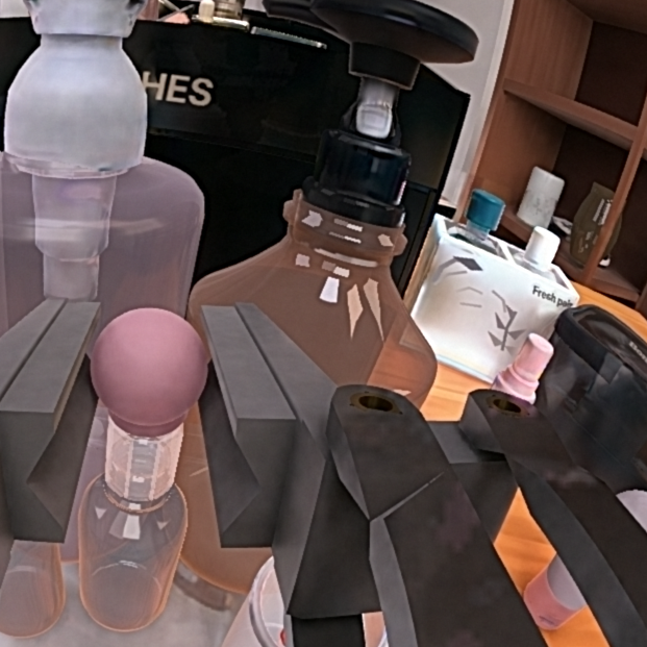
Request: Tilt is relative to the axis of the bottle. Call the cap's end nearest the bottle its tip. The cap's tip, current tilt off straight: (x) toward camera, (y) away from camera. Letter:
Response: y

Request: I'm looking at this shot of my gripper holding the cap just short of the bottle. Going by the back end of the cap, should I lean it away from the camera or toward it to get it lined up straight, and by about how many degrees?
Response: Away from the camera, 10°

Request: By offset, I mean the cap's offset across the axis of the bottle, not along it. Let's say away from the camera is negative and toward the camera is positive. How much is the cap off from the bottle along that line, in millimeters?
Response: -2 mm

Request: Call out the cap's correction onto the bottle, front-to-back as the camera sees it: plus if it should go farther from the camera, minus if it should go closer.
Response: -2 mm

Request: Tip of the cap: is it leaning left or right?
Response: Right.

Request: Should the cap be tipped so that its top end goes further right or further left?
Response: right
